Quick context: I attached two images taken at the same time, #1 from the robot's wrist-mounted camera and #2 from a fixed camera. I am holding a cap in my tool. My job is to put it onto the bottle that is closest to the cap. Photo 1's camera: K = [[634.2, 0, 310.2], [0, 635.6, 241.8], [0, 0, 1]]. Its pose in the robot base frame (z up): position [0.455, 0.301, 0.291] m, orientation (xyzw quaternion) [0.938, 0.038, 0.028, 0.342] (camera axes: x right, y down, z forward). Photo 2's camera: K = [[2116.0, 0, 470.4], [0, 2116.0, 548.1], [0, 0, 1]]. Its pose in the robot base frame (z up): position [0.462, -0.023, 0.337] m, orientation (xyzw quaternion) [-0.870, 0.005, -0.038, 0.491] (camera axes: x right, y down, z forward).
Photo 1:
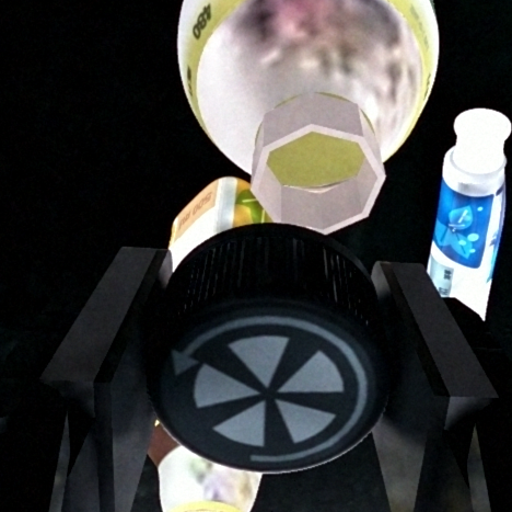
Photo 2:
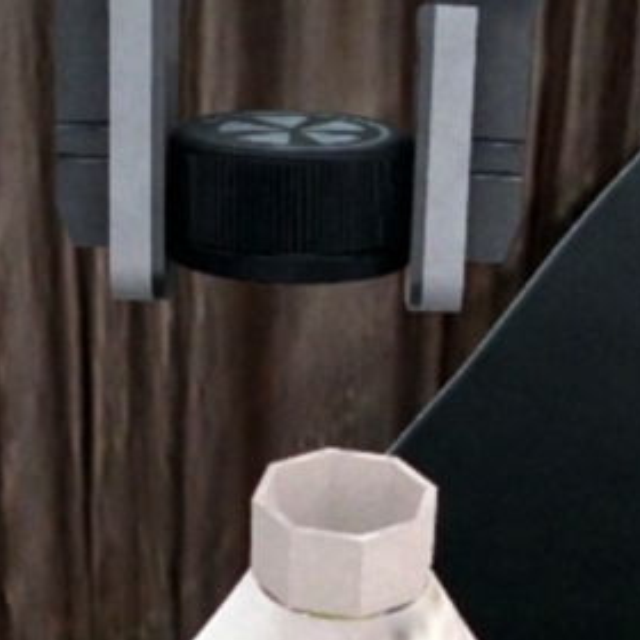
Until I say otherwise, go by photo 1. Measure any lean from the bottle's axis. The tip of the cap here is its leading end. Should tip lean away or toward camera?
toward
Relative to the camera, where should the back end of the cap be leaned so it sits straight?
Away from the camera
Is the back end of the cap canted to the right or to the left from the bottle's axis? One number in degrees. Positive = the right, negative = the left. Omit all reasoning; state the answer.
0
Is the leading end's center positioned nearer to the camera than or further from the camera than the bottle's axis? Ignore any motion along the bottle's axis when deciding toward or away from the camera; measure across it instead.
Nearer
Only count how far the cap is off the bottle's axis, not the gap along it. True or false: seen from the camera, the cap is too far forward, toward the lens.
True
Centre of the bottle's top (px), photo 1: (318, 183)
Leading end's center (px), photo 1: (271, 315)
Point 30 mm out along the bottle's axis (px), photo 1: (325, 295)
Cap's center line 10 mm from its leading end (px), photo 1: (270, 361)
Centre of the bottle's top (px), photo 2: (346, 492)
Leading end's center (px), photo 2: (291, 254)
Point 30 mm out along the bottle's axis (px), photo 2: (352, 293)
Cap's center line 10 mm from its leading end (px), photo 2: (292, 177)
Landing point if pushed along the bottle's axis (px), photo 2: (286, 489)
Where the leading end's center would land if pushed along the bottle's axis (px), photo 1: (275, 180)
